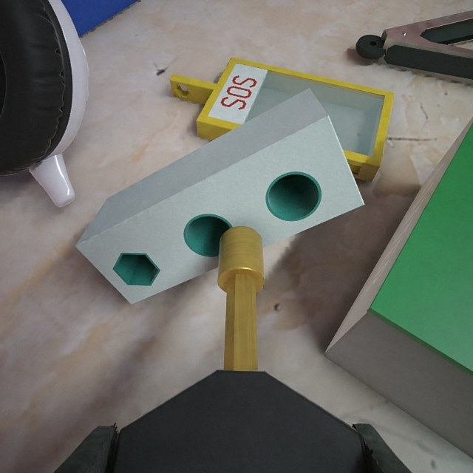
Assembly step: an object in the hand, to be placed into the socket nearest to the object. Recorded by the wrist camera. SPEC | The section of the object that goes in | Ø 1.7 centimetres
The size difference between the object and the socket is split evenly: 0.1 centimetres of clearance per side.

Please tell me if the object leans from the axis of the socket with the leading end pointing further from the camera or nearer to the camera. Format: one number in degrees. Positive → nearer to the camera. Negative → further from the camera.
12
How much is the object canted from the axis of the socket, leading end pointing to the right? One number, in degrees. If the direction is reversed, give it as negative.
-1
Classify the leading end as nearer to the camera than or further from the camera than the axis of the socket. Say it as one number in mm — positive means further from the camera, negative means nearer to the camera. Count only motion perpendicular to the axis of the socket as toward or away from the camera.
-1
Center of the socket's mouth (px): [209, 236]
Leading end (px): [241, 238]
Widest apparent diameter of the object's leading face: 41 px
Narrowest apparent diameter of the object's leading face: 28 px
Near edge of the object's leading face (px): [243, 224]
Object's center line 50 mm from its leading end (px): [240, 357]
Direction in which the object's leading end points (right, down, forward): [0.01, -0.72, 0.70]
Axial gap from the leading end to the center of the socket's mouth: 2 mm
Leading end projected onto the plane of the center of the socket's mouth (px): [241, 235]
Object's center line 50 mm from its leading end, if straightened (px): [240, 336]
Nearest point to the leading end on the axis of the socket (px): [209, 238]
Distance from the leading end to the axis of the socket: 13 mm
